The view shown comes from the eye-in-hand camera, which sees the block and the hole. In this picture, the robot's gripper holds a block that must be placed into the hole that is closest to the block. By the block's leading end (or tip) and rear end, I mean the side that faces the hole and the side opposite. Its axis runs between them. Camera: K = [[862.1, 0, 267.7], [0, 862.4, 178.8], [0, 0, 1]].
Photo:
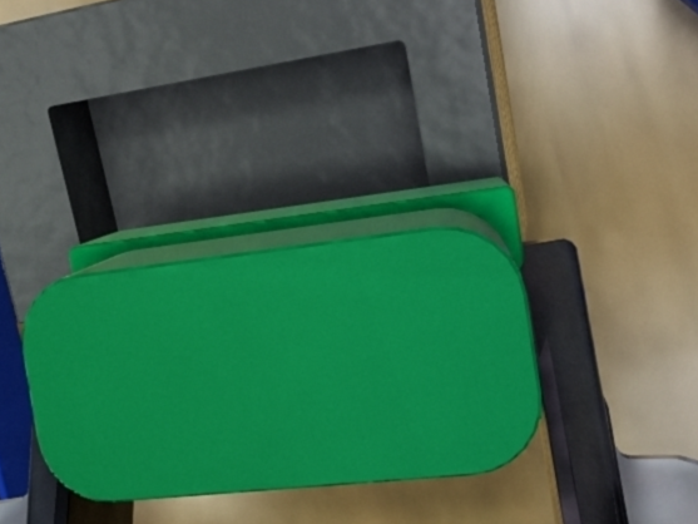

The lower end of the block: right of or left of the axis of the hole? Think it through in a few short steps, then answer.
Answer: Leading end at x=315, y=301, hole at x=232, y=170
Gap along the axis ≈ 8.3 mm
Pushed straight in, it lands at x=327, y=284
Its miss has a component of 95.7 px right
Scale that way ≈ 5.71 px/mm
Offset = 95.7 / 5.71 = 16.8 mm
Final answer: Right
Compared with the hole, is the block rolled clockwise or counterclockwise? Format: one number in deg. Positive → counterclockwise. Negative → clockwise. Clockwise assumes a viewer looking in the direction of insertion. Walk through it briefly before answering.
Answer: Across its leading end, its midline runs from x=129, y=323 to x=518, y=277
Matched to the hole, that would run from x=130, y=324 to x=518, y=275
So it's rolled about 0°
Final answer: 0
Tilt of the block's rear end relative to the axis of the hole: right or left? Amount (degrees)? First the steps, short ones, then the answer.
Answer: Leading end at x=315, y=301
30 mm back along its center line: x=281, y=350
If it were straight, that would be at x=257, y=385
The difference has a component of 22.6 px right
At about 7.65 px/mm, that's 22.6 / 7.65 = 3.0 mm
Its rear end leans asin(3.0 / 30) = 6° that way, so its leading end points left
Final answer: Right, 6 degrees
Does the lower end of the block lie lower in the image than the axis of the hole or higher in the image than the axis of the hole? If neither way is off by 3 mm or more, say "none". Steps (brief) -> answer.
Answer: Leading end at x=315, y=301, hole at x=232, y=170
Gap along the axis ≈ 8.3 mm
Pushed straight in, it lands at x=327, y=284
Its miss has a component of 104.7 px down in the image
Scale that way ≈ 5.69 px/mm
Offset = 104.7 / 5.69 = 18.4 mm
Final answer: Lower
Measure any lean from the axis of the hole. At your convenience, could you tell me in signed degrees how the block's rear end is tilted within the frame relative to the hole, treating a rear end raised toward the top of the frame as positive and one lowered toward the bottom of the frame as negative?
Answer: +9°
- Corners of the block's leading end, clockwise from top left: x=114, y=231, x=503, y=176, x=533, y=377, x=144, y=415
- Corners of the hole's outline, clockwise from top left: x=46, y=107, x=404, y=39, x=439, y=242, x=88, y=280
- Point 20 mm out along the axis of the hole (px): x=186, y=199
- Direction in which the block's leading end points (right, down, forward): [0.20, -0.07, 0.98]
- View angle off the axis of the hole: 23 degrees
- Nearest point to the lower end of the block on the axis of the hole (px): x=214, y=182
